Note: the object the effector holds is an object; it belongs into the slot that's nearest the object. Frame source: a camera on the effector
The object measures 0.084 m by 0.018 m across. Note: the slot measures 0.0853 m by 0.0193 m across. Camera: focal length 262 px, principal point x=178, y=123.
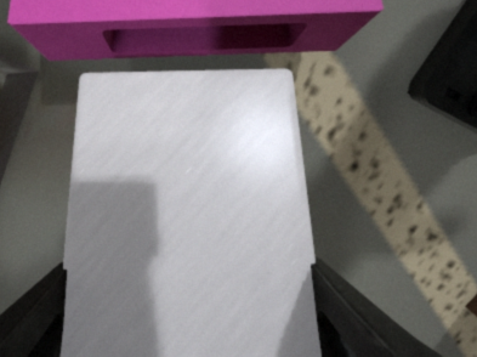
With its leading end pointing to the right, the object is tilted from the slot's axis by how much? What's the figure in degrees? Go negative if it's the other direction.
1
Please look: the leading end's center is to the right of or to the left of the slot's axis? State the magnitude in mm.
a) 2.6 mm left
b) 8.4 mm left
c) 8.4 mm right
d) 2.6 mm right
b
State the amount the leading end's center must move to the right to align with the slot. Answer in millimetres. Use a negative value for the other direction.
8.4
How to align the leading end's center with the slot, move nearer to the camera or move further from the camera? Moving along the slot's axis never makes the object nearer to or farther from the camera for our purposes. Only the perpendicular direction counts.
Further
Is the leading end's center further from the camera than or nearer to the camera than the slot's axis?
Nearer
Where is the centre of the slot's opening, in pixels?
x=202, y=39
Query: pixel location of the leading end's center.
x=184, y=77
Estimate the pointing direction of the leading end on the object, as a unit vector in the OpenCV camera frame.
[-0.01, -0.97, 0.24]
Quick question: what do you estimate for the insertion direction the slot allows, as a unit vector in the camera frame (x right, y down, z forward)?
[-0.03, -0.97, 0.23]
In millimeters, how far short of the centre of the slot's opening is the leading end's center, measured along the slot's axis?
18.6 mm
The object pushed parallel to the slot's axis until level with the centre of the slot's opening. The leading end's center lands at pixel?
x=183, y=37
